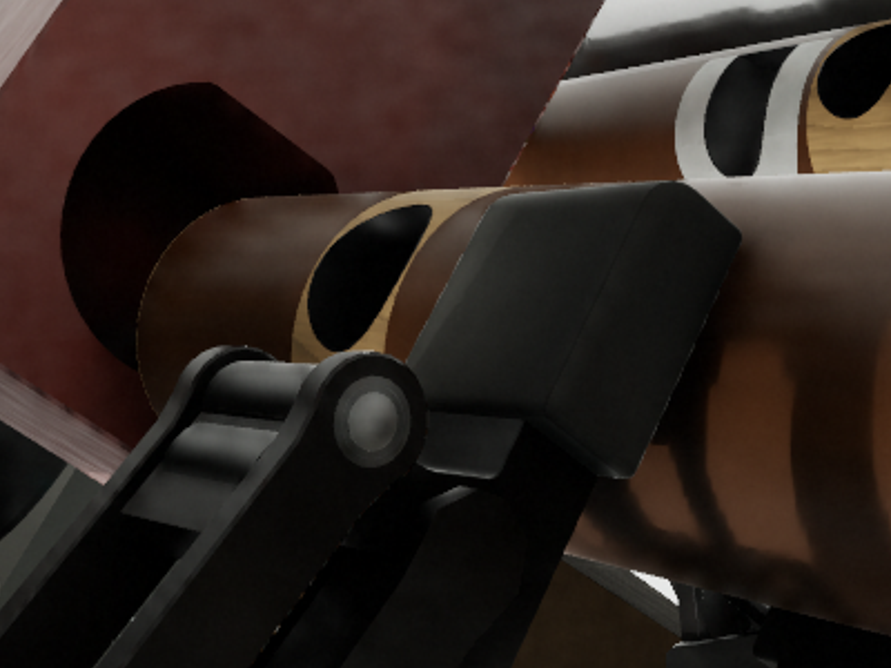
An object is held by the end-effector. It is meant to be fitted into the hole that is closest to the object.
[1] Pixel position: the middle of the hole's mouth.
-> (208, 233)
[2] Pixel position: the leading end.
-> (263, 333)
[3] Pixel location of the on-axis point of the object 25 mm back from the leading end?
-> (379, 344)
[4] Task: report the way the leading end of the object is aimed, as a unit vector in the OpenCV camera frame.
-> [-0.55, 0.08, 0.83]
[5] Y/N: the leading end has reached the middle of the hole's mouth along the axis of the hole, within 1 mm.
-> no
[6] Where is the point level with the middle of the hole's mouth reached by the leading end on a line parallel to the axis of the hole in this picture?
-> (245, 332)
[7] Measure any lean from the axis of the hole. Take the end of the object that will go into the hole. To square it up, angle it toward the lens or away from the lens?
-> Away from the lens
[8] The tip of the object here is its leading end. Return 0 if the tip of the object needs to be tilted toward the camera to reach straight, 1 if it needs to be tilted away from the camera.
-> 1
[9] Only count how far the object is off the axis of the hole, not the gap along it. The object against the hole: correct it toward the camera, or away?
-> toward the camera
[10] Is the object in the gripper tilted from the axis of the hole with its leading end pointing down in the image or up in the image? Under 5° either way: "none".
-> none
